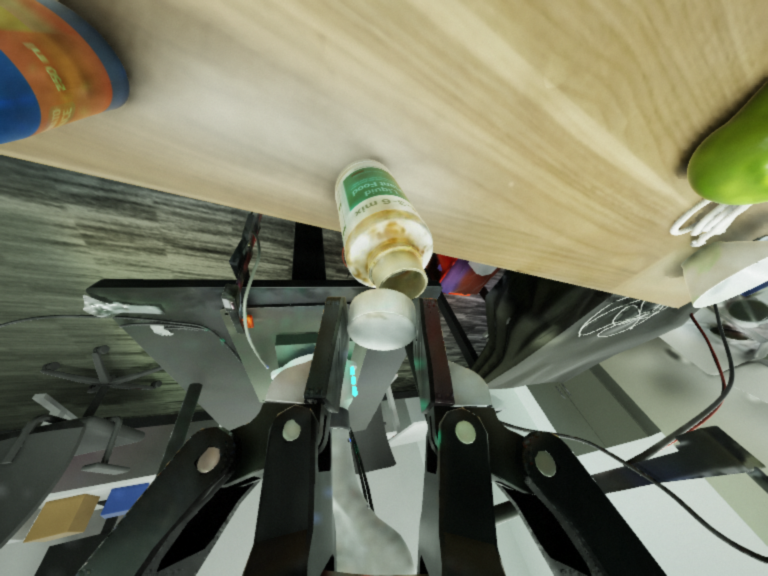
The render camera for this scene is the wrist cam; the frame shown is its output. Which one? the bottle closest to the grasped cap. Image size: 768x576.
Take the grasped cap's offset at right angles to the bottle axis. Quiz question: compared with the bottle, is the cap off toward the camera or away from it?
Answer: Away from it
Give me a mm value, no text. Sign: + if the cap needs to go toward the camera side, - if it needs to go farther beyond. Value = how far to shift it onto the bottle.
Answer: 4.2
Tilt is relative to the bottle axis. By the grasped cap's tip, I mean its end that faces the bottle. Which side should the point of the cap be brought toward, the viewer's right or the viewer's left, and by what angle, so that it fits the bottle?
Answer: The viewer's left, 14.2°
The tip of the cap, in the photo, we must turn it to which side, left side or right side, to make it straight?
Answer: left
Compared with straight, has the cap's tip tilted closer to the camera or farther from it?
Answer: Farther from the camera.
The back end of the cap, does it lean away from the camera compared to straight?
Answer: No
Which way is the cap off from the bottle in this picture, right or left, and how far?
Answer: Left, 11.2 mm
